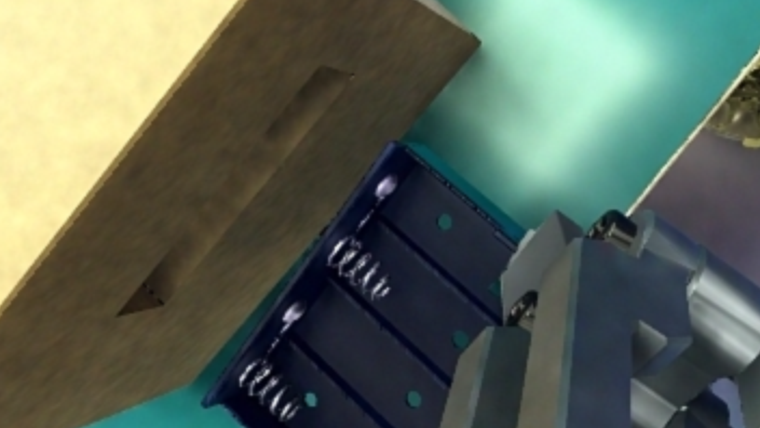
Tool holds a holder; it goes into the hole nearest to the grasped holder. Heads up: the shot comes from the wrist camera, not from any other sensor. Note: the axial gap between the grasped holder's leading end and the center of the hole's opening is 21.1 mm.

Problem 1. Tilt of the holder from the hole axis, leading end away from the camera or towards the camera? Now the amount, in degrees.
5° away
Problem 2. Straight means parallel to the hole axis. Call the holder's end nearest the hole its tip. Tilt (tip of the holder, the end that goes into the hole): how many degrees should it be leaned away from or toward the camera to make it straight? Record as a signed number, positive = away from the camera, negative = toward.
-5°
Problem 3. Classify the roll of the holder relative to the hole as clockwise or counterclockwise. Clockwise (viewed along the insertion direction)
Counterclockwise
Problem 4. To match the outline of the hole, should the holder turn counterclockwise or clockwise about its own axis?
Clockwise
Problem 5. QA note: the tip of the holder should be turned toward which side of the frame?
Right
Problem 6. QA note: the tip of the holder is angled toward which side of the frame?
Left
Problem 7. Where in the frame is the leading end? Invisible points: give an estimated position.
(309,271)
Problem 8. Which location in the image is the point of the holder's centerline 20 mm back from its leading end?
(385,341)
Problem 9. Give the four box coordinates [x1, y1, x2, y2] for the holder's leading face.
[196, 136, 421, 402]
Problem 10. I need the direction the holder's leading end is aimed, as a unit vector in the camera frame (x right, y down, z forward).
[-0.74, -0.63, 0.25]
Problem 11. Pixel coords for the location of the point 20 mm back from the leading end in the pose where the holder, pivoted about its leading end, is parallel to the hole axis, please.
(383,346)
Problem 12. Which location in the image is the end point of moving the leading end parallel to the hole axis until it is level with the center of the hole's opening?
(234,195)
